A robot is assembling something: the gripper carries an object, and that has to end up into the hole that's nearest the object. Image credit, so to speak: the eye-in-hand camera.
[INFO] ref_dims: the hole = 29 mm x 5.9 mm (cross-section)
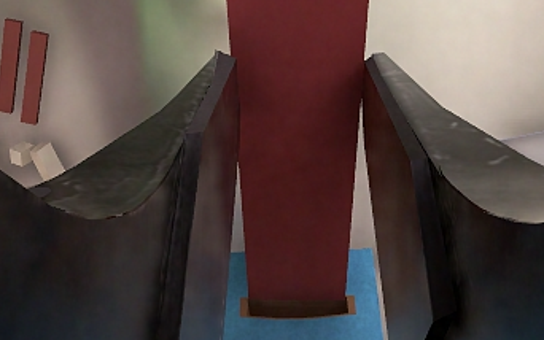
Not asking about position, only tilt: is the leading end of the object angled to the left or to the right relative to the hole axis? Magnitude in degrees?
1.2° left
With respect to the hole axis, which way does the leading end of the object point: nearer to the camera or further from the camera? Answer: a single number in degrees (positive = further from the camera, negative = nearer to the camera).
-7.3
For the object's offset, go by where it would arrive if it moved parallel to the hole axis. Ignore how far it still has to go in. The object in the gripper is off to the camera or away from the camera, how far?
Away from the camera, 2 mm.
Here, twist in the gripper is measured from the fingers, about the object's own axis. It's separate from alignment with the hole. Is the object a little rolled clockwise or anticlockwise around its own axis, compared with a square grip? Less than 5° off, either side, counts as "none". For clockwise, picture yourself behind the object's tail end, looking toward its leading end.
none
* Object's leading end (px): [296, 293]
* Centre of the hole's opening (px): [297, 307]
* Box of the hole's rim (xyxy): [246, 296, 347, 318]
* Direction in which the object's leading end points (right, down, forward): [0.04, 0.81, 0.59]
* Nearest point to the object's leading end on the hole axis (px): [296, 300]
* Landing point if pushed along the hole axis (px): [297, 300]
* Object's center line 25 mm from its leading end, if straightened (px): [294, 249]
